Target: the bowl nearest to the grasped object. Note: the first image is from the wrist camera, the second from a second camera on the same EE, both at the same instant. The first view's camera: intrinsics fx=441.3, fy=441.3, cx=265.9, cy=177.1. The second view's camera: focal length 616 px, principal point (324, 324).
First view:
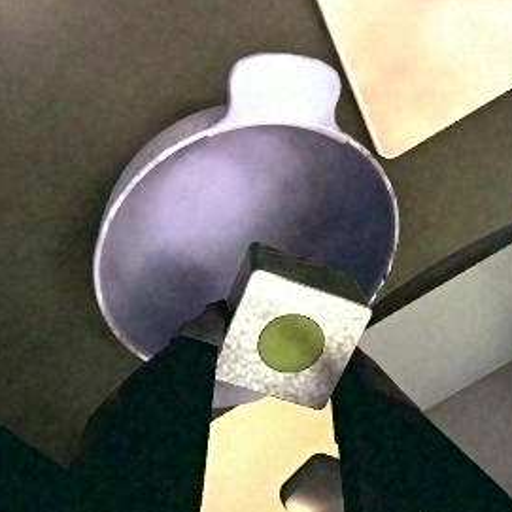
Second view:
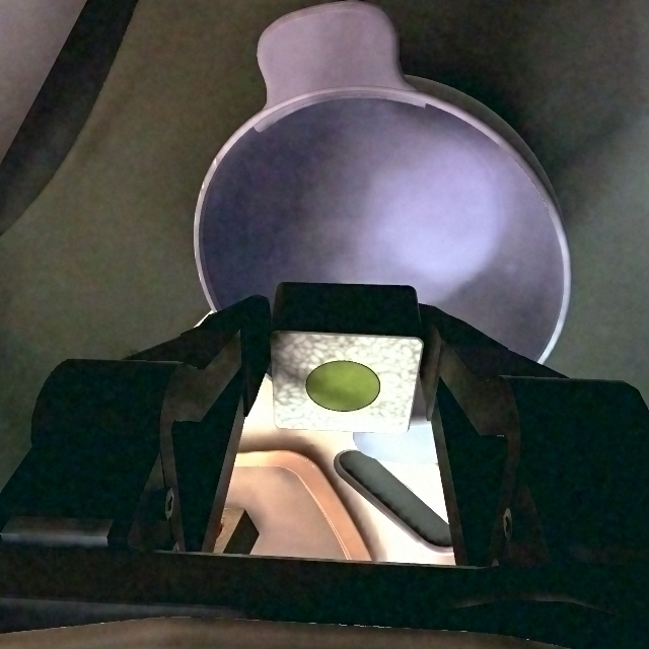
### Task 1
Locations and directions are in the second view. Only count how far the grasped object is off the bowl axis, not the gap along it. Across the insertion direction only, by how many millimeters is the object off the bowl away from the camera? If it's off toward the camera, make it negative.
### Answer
+2.6 mm

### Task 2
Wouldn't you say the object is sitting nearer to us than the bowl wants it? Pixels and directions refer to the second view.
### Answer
No

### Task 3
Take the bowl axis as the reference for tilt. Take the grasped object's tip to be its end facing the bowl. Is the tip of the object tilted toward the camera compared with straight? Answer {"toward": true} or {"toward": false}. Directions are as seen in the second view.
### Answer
{"toward": true}

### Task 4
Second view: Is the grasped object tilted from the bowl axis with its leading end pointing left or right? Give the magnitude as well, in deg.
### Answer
left, 16.3°

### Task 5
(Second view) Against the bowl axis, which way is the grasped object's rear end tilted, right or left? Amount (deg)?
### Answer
right, 16.3°
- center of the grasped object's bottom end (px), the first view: (282, 305)
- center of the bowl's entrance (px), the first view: (259, 267)
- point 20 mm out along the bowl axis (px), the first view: (274, 302)
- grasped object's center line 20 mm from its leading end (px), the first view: (290, 341)
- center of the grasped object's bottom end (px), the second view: (344, 332)
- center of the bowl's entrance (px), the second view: (367, 283)
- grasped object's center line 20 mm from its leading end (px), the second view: (343, 383)
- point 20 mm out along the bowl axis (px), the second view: (351, 317)
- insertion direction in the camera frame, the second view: [0.29, -0.54, 0.79]
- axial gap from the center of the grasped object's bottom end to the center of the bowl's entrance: 24.0 mm
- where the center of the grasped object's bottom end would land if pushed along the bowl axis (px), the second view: (364, 289)
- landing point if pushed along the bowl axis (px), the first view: (263, 262)
